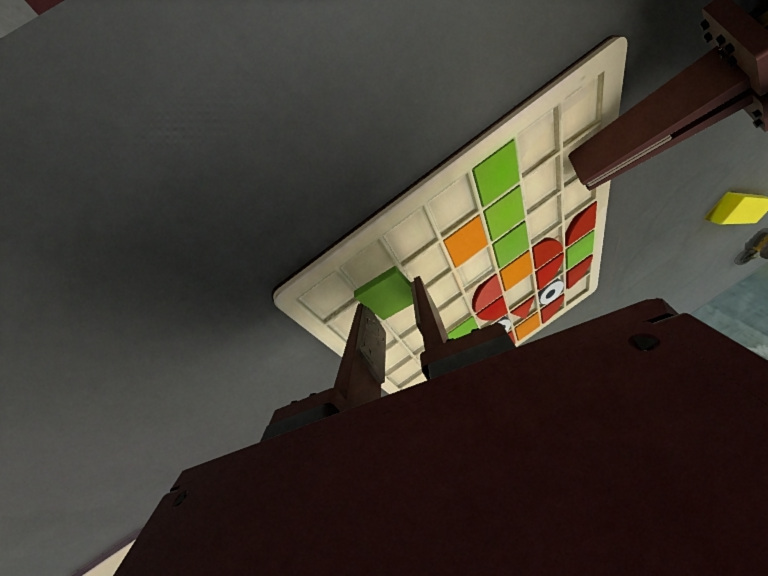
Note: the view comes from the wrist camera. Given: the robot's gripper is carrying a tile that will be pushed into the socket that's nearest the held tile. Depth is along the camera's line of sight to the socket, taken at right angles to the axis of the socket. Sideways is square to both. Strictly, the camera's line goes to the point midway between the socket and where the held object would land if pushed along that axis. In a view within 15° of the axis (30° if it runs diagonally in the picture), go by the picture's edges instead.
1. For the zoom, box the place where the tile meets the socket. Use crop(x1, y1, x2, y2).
crop(300, 200, 450, 350)
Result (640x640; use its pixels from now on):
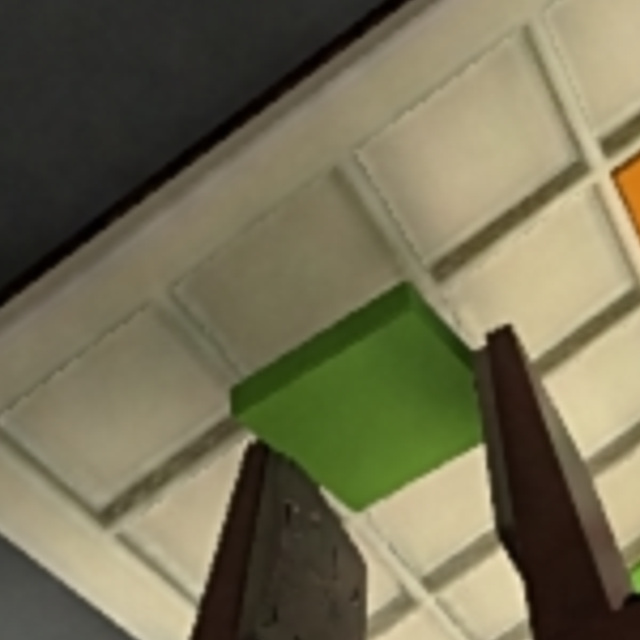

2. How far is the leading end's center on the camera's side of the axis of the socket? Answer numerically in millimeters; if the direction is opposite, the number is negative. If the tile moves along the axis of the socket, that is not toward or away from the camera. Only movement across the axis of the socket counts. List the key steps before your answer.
Leading end at (375, 393), socket at (302, 291)
Gap along the axis ≈ 19.3 mm
Pushed straight in, it lands at (318, 310)
Its miss has a component of 24.7 px away from the camera
Scale that way ≈ 5.79 px/mm
Offset = 24.7 / 5.79 = 4.3 mm
Final answer: -4.3

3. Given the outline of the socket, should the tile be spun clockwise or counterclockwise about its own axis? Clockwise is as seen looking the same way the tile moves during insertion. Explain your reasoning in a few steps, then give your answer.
Across its leading end, its midline runs from (291, 442) to (464, 340)
Matched to the socket, that would run from (283, 434) to (471, 350)
So it's rolled about 9° counterclockwise
Final answer: Clockwise

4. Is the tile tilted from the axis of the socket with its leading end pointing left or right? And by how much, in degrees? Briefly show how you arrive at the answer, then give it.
Leading end at (375, 393)
10 mm back along its center line: (388, 453)
If it were straight, that would be at (409, 442)
The difference has a component of 23.1 px left
At about 8.47 px/mm, that's 23.1 / 8.47 = 2.7 mm
Its back end leans asin(2.7 / 10) = 16° that way, so its leading end points right
Final answer: 16° right

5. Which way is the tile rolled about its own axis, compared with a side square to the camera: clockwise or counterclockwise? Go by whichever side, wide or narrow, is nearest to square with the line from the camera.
Counterclockwise

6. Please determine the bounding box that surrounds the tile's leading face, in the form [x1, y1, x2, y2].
[226, 278, 516, 490]

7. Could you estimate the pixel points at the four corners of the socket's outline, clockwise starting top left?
(166, 287), (340, 162), (424, 295), (268, 407)

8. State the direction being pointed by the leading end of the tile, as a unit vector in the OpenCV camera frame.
[-0.14, -0.70, 0.70]
